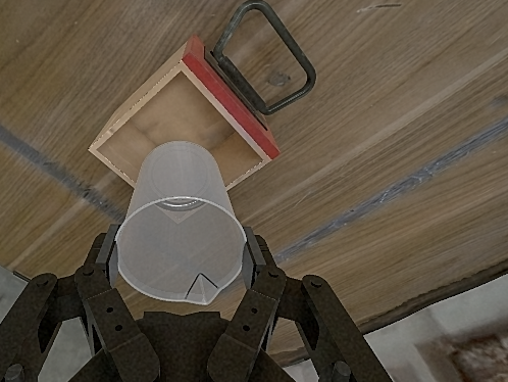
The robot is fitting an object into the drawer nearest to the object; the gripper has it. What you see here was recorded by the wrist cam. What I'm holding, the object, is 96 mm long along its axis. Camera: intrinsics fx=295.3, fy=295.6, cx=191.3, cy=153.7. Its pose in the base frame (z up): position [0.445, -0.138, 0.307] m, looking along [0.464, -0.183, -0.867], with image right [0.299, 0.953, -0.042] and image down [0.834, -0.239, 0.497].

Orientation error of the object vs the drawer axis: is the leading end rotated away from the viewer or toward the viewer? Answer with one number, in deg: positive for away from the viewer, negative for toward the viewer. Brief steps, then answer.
If it were straight, the object would be seen about 34° from end-on
It's seen about 28° from end-on
Its rear end leans 34 - 28 = 6° toward the viewer, so its leading end points away from the viewer
Final answer: 6
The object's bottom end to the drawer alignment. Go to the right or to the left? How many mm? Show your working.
Leading end at (179, 174), drawer at (179, 155)
Gap along the axis ≈ 7.1 mm
Pushed straight in, it lands at (180, 170)
Its miss has a component of 2.9 px to the right
Scale that way ≈ 1.15 px/mm
Offset = 2.9 / 1.15 = 2.5 mm
Final answer: 2.5 mm left
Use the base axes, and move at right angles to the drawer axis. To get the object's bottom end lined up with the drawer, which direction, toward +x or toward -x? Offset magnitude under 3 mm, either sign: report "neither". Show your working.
Move to the right ≈ -2.5 mm, along [0.43, 0.90, 0.00]
Move away from the viewer ≈ -15.1 mm, along [0.90, -0.43, 0.00]
x: -2.5 × 0.43 + -15.1 × 0.9 = -14.7 mm
Final answer: -x
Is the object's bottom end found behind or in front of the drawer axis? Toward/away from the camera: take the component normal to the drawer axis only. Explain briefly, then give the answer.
Leading end at (179, 174), drawer at (179, 155)
Gap along the axis ≈ 7.1 mm
Pushed straight in, it lands at (180, 170)
Its miss has a component of 14.7 px away from the viewer
Scale that way ≈ 0.98 px/mm
Offset = 14.7 / 0.98 = 15.0 mm
Final answer: behind
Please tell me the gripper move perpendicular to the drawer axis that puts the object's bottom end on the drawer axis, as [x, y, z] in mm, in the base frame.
[-14.7, 4.2, 0.0]
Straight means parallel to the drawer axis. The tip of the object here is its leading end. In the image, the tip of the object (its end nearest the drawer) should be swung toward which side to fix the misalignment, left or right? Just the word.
right
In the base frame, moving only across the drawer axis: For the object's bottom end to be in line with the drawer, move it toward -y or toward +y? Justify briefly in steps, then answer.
Move to the right ≈ -2.5 mm, along [0.43, 0.90, 0.00]
Move away from the viewer ≈ -15.1 mm, along [0.90, -0.43, 0.00]
y: -2.5 × 0.9 + -15.1 × -0.43 = 4.2 mm
Final answer: +y
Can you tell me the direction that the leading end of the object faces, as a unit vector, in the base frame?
[0.08, -0.11, -0.99]
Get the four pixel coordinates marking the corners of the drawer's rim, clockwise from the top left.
(95, 150), (181, 69), (264, 160), (178, 219)
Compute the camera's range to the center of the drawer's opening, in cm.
25.3 cm
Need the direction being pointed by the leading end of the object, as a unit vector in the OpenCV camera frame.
[-0.05, -0.40, 0.91]
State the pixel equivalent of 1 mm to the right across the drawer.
1.2
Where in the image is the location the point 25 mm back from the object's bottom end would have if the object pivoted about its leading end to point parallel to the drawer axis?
(177, 192)
